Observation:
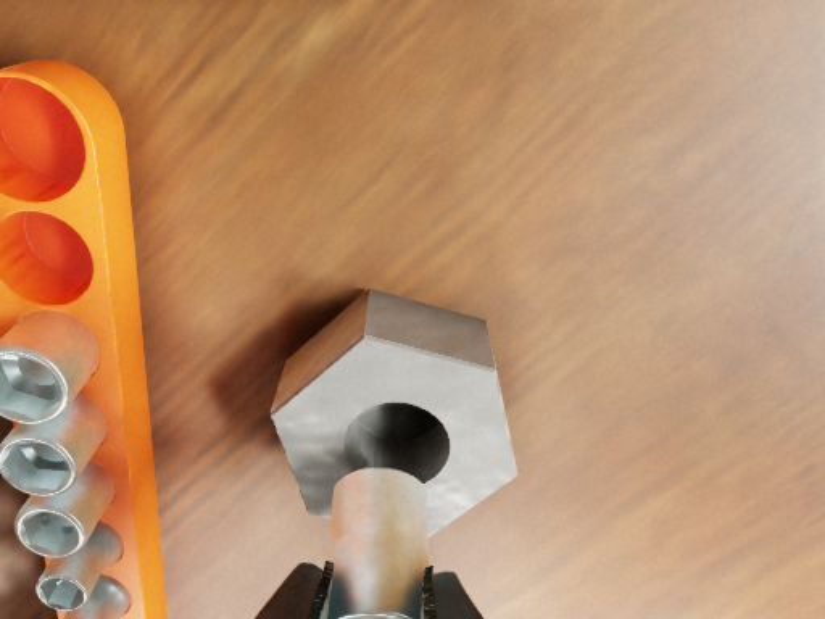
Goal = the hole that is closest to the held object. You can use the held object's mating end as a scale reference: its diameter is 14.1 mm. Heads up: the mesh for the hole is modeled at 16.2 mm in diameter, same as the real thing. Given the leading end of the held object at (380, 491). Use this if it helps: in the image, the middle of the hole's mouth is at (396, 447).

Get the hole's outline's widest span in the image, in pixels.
107
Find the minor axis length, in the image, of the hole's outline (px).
86
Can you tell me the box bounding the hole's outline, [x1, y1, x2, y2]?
[343, 402, 450, 489]
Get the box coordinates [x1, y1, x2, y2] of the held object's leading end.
[333, 465, 427, 515]
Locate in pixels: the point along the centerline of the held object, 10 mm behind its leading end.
(377, 555)
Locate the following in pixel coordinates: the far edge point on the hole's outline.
(394, 489)
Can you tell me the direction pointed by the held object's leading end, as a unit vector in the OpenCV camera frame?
[0.01, -0.70, 0.71]
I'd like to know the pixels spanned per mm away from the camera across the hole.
5.4
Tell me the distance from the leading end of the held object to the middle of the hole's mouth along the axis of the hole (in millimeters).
5
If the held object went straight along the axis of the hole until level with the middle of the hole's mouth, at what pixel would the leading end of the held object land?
(381, 470)
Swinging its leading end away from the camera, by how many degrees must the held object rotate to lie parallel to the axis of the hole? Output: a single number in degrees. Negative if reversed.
18
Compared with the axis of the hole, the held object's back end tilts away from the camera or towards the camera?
away
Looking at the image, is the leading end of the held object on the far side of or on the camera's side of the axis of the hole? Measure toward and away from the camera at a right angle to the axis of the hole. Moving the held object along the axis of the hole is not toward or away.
far side
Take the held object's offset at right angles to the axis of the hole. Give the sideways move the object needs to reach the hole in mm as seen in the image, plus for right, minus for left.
+2 mm
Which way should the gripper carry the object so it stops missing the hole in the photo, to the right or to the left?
It should carry it to the right.
